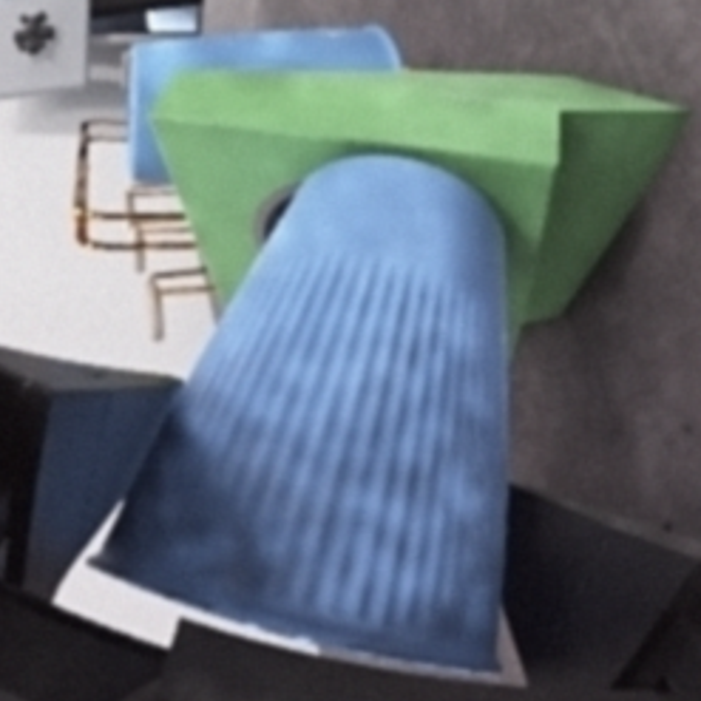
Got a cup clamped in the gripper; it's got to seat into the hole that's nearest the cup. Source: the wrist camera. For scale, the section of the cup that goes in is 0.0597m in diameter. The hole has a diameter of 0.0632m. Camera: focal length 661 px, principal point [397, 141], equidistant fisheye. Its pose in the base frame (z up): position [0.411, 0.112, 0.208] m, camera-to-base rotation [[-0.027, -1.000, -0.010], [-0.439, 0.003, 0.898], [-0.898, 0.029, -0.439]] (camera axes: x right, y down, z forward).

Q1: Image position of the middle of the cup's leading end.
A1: [398, 227]
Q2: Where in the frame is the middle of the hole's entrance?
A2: [364, 259]
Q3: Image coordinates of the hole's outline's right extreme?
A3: [466, 286]
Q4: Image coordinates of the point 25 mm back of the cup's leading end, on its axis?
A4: [378, 304]
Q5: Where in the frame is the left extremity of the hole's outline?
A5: [264, 230]
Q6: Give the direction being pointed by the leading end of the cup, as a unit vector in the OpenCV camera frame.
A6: [0.20, -0.69, 0.70]
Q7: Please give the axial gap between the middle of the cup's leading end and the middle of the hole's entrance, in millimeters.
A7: 2
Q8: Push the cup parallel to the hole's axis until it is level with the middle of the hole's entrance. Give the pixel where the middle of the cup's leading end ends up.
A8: [399, 221]
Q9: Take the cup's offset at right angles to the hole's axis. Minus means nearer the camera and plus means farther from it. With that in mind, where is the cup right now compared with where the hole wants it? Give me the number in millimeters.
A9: -22 mm
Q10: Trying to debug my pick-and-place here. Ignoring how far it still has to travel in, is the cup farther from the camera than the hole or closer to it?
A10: Closer
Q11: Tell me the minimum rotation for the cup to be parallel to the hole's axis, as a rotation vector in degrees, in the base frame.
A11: [0, 0, 0]
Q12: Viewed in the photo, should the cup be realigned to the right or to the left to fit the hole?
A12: Left
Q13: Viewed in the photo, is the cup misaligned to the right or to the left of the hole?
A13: Right
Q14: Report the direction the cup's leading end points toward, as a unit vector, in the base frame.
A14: [0.67, 0.54, -0.51]
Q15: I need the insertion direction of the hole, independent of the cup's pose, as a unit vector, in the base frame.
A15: [0.67, 0.54, -0.50]
